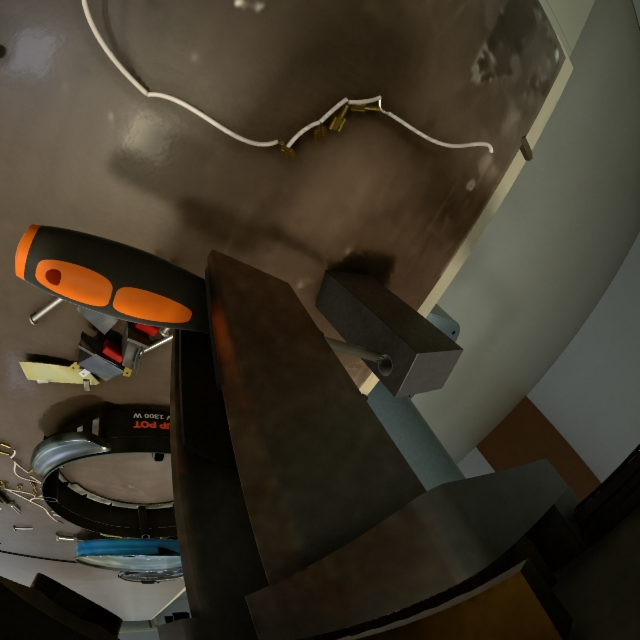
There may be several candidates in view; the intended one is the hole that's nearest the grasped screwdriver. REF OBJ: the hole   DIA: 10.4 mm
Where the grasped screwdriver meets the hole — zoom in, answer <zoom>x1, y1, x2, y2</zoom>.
<zoom>330, 300, 430, 400</zoom>
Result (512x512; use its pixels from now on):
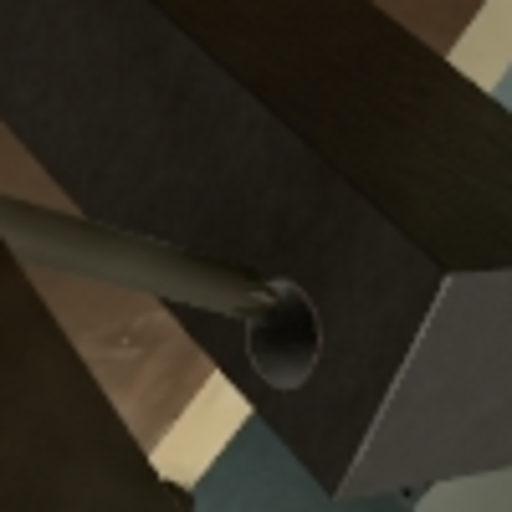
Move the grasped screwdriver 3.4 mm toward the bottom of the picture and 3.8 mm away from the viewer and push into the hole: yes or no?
No. Tilt the grasped screwdriver's back end 11° toward the bottom of the picture and 14° away from the viewer, pivoting on its leading end. Then make that move, and guide it straight in.
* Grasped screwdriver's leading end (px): [274, 300]
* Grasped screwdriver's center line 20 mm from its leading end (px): [148, 265]
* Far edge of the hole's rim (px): [248, 337]
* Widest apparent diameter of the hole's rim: 101 px
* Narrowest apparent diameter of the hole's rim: 67 px
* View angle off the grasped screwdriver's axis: 36°
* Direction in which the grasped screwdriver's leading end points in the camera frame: [0.71, 0.25, 0.65]
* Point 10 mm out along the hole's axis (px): [207, 341]
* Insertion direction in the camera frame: [0.86, 0.02, 0.51]
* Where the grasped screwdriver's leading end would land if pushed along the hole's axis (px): [304, 298]
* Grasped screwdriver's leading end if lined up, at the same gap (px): [252, 337]
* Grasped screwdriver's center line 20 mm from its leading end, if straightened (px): [112, 313]
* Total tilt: 18°
